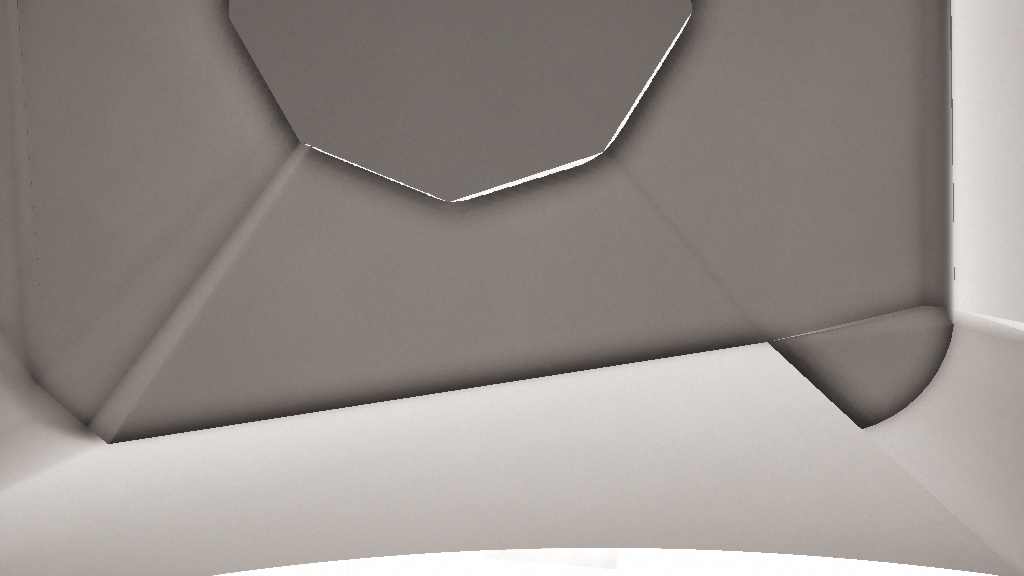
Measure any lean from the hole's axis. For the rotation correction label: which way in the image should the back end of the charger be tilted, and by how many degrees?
Right, 7°

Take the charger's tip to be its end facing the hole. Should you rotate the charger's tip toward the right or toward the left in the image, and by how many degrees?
Toward the left, 7°

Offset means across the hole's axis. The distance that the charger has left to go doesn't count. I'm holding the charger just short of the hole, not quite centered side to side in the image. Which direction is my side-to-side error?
Leftward.

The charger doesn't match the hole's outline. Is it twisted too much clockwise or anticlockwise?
anticlockwise

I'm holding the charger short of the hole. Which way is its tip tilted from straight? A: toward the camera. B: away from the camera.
A

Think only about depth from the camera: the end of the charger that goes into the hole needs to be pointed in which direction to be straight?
Away from the camera

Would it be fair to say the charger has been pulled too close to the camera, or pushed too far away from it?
pulled
